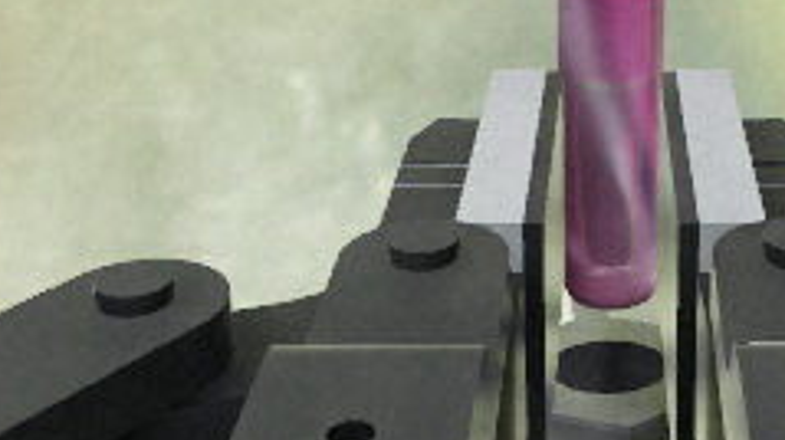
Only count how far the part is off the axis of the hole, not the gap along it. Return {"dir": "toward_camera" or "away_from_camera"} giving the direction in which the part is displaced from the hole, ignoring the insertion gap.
{"dir": "away_from_camera"}
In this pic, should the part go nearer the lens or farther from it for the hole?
Nearer
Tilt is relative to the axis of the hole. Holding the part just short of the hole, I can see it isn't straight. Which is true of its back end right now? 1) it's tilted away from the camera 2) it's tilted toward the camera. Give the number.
2
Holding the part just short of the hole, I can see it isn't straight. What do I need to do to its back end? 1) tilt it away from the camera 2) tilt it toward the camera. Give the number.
1
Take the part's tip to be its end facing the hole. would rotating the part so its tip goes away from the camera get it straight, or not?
no
